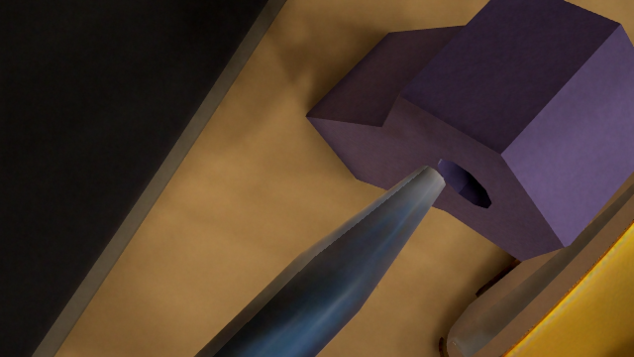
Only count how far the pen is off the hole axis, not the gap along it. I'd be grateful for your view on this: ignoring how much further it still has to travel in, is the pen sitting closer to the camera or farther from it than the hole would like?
closer
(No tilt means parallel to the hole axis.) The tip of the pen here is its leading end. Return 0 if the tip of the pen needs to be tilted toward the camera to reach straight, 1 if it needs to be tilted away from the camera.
0
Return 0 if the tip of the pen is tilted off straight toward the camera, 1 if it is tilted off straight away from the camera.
1
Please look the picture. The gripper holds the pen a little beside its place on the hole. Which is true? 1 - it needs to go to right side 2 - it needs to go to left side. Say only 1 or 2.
1
